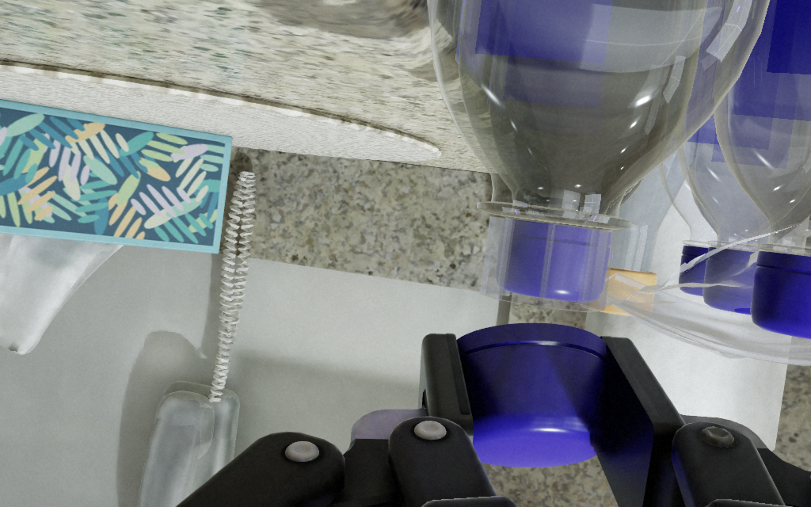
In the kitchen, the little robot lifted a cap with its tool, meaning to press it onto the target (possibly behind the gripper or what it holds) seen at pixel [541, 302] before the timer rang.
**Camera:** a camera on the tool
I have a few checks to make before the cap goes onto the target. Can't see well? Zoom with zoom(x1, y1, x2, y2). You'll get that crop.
zoom(410, 230, 650, 470)
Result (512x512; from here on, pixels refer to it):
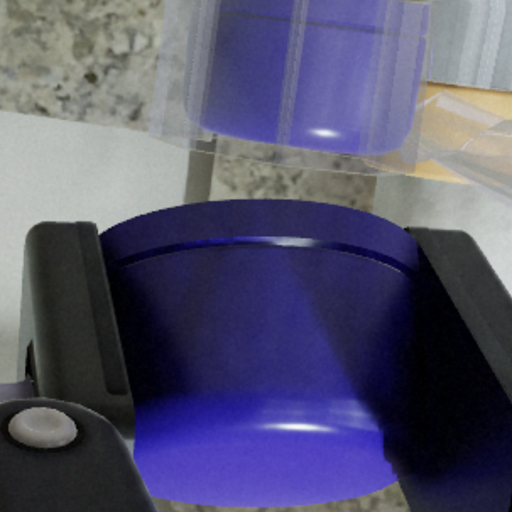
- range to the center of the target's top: 17.7 cm
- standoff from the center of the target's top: 9 mm
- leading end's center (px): [248, 260]
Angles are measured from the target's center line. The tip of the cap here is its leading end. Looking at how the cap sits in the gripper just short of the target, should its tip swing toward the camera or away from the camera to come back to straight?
Its tip should swing 28° toward the camera.
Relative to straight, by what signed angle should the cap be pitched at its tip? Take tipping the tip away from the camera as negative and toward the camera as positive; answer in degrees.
+28°
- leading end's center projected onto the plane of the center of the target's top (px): [262, 160]
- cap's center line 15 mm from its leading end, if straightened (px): [226, 419]
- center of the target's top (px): [279, 154]
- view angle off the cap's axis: 70°
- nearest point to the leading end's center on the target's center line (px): [266, 249]
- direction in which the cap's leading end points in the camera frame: [0.02, -0.89, 0.45]
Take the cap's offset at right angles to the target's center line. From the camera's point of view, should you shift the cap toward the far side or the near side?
The far side
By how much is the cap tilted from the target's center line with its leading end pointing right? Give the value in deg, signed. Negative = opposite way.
-10
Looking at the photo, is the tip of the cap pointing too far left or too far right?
It's pointing too far left.
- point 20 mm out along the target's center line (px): [251, 357]
